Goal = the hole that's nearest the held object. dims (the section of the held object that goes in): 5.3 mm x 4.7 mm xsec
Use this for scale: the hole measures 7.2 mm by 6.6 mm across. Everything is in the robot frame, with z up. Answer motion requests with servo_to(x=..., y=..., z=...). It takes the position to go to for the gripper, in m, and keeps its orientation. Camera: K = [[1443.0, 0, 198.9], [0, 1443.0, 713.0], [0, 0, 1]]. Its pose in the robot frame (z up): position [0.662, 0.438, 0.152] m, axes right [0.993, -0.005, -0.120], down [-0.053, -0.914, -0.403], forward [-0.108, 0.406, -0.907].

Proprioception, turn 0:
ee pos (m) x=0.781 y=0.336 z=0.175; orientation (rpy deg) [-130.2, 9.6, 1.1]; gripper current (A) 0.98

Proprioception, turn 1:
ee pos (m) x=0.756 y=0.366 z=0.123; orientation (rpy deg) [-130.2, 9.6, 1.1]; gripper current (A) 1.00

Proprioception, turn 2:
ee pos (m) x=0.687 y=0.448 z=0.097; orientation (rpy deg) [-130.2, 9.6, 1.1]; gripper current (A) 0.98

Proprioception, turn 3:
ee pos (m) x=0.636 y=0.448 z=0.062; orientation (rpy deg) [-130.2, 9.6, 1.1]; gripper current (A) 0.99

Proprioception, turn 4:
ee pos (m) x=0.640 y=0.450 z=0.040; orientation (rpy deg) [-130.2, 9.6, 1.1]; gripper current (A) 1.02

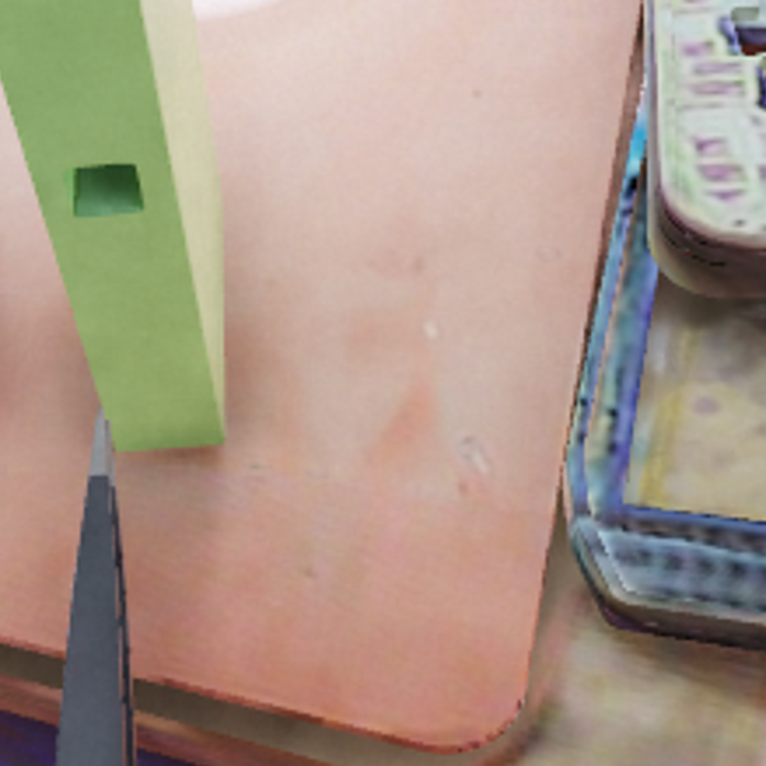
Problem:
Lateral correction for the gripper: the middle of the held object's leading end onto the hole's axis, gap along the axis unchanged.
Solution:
servo_to(x=0.640, y=0.450, z=0.042)

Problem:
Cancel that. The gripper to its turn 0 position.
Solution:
servo_to(x=0.781, y=0.336, z=0.175)
